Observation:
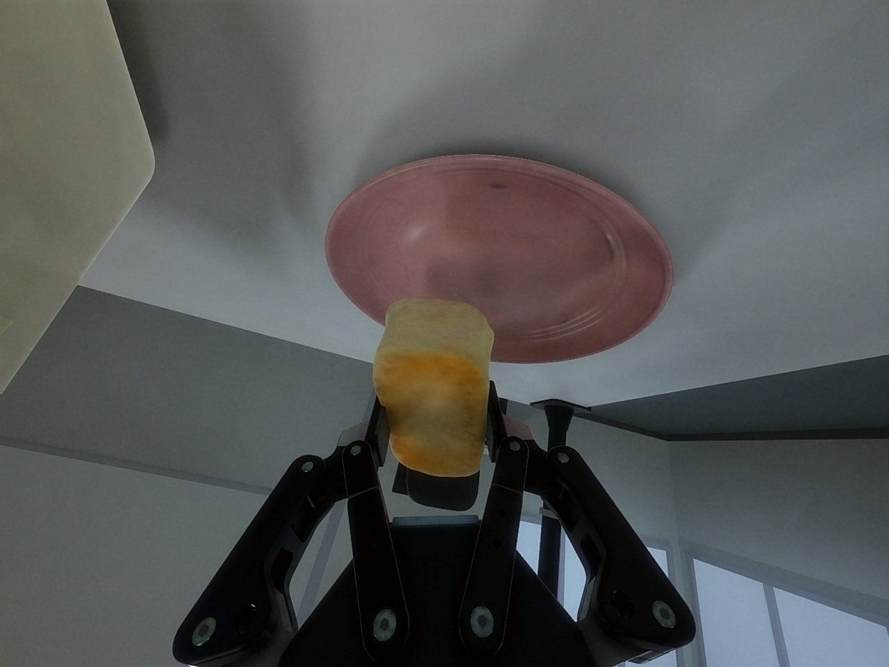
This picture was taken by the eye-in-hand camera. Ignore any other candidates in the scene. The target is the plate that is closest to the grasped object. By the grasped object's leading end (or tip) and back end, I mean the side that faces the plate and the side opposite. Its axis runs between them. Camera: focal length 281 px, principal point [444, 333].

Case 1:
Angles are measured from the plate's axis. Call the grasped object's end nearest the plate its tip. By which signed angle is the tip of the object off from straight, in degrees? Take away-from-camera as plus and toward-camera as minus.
+27°
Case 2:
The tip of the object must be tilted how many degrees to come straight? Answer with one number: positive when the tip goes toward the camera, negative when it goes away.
+27°
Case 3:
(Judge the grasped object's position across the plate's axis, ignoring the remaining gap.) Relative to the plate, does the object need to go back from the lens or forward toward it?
Forward toward the lens, 8.9 mm.
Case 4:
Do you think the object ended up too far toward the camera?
No
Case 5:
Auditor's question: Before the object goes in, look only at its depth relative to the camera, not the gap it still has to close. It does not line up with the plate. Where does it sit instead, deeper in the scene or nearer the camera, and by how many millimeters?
Deeper in the scene, 8.9 mm
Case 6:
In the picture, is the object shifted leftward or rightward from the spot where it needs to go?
It's shifted leftward.
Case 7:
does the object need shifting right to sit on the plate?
yes
